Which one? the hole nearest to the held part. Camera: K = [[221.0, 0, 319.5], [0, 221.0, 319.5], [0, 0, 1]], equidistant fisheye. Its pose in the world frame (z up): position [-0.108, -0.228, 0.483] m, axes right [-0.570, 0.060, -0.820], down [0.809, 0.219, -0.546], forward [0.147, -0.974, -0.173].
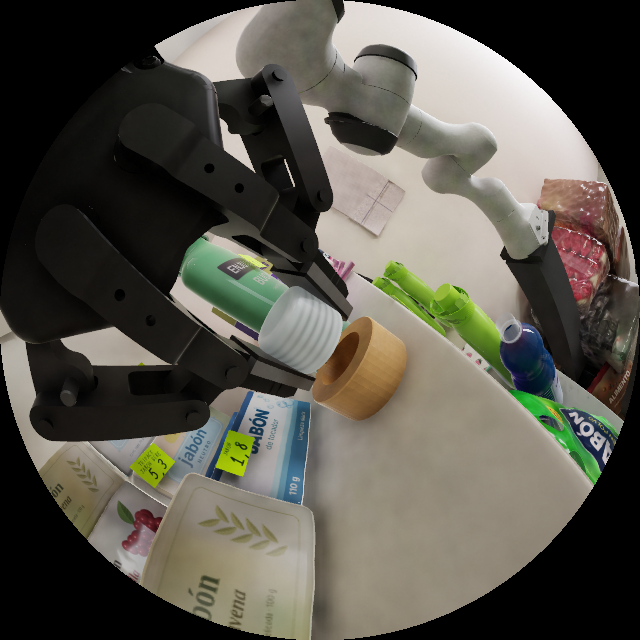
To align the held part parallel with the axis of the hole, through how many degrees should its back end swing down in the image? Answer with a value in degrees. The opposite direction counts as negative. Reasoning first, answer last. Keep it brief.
Leading end at (318, 341)
20 mm back along its center line: (279, 318)
If it were straight, that would be at (279, 315)
The difference has a component of 1.7 px down in the image
At about 2.46 px/mm, that's 1.7 / 2.46 = 0.7 mm
Its back end leans asin(0.7 / 20) = 2° that way, so its leading end points up in the image
=> -2
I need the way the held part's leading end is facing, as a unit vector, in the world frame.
[0.03, -0.25, -0.97]
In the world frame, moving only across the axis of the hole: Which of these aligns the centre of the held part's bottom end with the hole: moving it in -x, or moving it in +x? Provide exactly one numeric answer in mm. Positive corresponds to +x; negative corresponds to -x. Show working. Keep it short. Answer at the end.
Move down in the image ≈ 1.1 mm, along [0.97, 0.24, 0.00]
Move away from the camera ≈ 13.7 mm, along [0.24, -0.97, 0.00]
x: 1.1 × 0.97 + 13.7 × 0.24 = 4.4 mm
=> 4.4
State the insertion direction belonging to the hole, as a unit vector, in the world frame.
[0.00, 0.00, -1.00]
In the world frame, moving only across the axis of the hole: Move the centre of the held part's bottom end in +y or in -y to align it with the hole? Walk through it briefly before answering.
Move down in the image ≈ 1.1 mm, along [0.97, 0.24, 0.00]
Move away from the camera ≈ 13.7 mm, along [0.24, -0.97, 0.00]
y: 1.1 × 0.24 + 13.7 × -0.97 = -13.0 mm
=> -y
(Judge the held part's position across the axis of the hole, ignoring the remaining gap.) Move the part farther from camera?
Yes
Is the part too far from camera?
No
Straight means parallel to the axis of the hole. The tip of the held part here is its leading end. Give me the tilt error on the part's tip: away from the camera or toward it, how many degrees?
Away from the camera, 14°
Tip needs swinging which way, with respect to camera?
Toward the camera.
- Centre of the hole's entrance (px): (339, 357)
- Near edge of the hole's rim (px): (349, 364)
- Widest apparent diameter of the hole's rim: 61 px
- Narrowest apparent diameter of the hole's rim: 21 px
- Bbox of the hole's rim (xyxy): [322, 331, 359, 384]
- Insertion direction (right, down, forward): [0.82, 0.55, 0.17]
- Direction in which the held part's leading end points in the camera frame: [0.77, 0.50, 0.41]
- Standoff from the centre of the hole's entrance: 17.0 mm
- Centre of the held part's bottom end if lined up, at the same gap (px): (312, 340)
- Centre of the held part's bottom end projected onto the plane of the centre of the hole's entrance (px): (349, 361)
